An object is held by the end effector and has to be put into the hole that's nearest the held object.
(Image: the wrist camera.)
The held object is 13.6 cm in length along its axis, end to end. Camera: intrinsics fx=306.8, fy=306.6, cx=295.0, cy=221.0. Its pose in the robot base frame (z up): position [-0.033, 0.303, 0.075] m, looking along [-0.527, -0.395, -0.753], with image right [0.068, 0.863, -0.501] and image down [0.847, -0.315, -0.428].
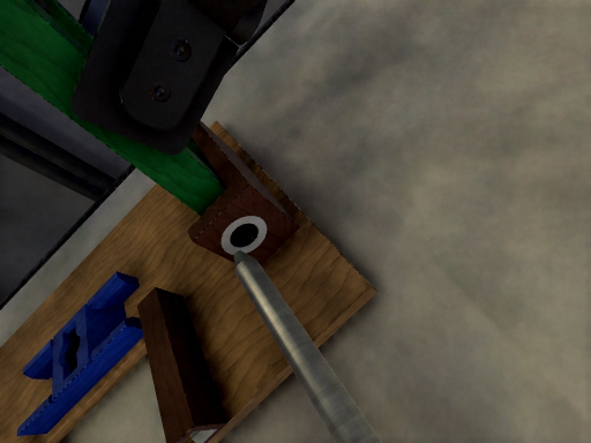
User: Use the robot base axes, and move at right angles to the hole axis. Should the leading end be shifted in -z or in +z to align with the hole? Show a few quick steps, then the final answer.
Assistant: Move right ≈ 6.0 mm, along [-0.49, 0.81, -0.33]
Move away from the camera ≈ 8.0 mm, along [0.16, -0.29, -0.94]
z: 6.0 × -0.33 + 8.0 × -0.94 = -9.5 mm
Answer: -z
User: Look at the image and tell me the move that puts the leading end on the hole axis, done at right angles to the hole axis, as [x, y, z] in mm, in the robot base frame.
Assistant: [-1.6, 2.5, -9.5]
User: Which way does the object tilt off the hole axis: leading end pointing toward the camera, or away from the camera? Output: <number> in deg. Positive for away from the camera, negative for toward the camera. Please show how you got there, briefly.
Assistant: If it were straight, the object would be seen about 48° from end-on
It's seen about 48° from end-on
Its back end leans 48 - 48 = 0°
Answer: 0
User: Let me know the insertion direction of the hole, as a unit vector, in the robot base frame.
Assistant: [-0.86, -0.51, 0.01]
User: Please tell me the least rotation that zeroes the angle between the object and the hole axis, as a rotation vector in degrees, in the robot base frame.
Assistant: [0, 0, -1]
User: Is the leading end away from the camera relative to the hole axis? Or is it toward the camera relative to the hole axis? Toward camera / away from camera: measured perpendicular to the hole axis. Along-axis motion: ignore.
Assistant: toward
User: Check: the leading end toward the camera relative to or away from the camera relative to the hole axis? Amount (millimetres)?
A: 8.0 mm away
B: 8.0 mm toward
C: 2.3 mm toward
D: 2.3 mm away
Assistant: B
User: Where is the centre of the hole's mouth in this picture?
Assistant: (244, 235)
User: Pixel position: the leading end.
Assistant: (238, 253)
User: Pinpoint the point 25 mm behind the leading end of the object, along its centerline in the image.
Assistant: (269, 302)
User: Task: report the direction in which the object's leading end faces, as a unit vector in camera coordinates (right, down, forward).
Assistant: [-0.52, -0.56, 0.64]
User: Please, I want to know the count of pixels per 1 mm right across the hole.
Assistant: 2.4
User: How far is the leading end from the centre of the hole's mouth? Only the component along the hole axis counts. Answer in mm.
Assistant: 14.0 mm
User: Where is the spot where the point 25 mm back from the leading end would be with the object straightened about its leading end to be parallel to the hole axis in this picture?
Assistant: (267, 302)
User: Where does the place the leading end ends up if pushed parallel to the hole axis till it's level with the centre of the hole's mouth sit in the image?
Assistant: (224, 232)
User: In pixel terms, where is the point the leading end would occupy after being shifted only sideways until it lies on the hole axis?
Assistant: (258, 256)
